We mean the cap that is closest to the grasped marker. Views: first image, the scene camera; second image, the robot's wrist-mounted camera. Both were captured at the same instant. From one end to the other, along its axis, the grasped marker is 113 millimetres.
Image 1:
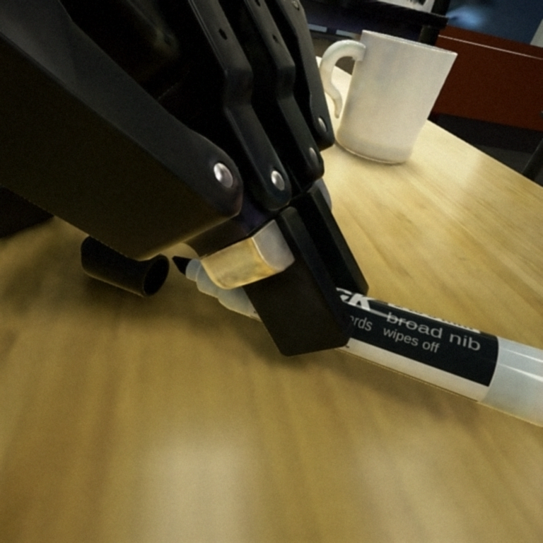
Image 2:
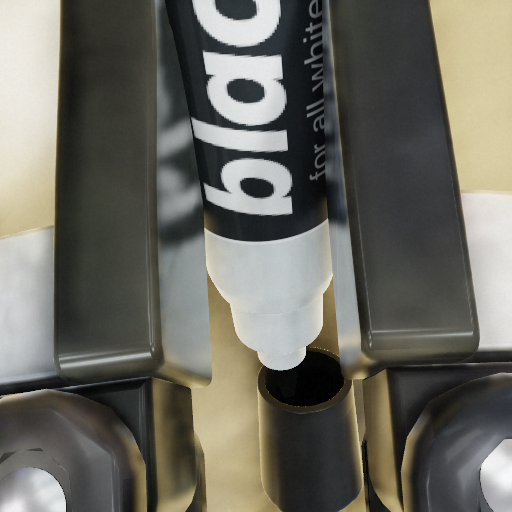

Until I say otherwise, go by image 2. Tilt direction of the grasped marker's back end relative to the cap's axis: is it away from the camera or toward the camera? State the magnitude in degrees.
6° toward
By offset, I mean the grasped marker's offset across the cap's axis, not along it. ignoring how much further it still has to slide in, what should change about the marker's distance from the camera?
make it farther
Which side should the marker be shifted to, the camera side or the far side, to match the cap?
The far side, 7.4 mm.
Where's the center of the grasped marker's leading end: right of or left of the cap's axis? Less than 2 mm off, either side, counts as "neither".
Left
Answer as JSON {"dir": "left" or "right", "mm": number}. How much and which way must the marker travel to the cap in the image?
{"dir": "right", "mm": 2.8}
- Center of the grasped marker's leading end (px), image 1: (173, 260)
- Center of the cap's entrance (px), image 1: (156, 276)
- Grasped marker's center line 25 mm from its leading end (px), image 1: (240, 283)
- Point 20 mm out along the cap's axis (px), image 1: (206, 300)
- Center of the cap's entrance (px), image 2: (304, 376)
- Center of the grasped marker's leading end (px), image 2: (286, 389)
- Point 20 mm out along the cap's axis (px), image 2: (296, 273)
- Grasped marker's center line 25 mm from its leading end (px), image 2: (272, 253)
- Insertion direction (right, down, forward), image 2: [0.10, 0.86, 0.50]
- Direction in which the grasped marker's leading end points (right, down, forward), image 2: [0.10, 0.80, 0.59]
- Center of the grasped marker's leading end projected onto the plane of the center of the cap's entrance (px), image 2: (288, 411)
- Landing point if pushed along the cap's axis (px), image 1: (162, 255)
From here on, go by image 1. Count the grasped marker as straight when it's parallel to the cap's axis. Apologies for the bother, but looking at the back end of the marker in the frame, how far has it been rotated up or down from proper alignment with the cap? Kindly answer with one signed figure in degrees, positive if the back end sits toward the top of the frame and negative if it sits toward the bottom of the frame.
+5°
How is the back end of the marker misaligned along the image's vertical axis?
Tilted up
